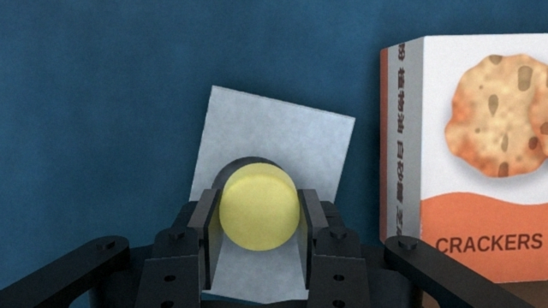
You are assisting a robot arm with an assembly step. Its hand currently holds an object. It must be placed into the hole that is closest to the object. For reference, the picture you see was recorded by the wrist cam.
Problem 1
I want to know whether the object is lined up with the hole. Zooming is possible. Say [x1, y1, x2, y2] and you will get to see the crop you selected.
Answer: [190, 100, 350, 260]
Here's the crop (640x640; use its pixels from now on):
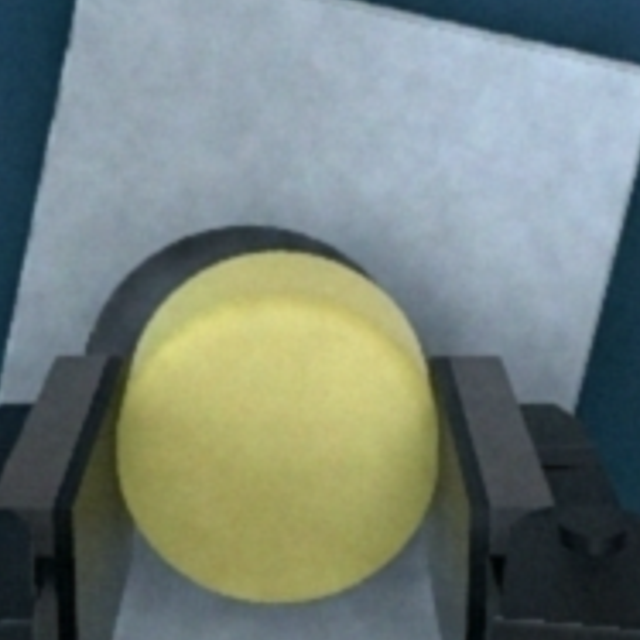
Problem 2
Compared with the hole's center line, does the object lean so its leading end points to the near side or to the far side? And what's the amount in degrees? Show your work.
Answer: If it were straight, the object would be seen about 16° from end-on
It's seen about 19° from end-on
Its back end leans 19 - 16 = 3° to the far side, so its leading end points to the near side
So: 3° to the near side
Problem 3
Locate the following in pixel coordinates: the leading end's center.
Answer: (278, 396)
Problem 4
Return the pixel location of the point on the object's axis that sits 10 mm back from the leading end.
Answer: (278, 429)
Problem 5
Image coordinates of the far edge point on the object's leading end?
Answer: (281, 536)
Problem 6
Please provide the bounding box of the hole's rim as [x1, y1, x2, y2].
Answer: [81, 226, 414, 548]
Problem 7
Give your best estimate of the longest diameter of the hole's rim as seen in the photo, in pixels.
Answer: 335
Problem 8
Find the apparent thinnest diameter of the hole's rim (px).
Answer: 322
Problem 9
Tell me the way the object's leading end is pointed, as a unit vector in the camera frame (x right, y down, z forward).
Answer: [-0.03, -0.21, 0.98]
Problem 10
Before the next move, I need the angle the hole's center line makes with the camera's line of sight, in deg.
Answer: 16
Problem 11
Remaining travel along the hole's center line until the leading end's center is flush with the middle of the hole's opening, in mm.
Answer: 5.6 mm
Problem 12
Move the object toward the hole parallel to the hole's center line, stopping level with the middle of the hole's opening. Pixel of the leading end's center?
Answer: (278, 382)
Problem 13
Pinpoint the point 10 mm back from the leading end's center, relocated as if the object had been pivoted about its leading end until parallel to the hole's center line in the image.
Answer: (280, 424)
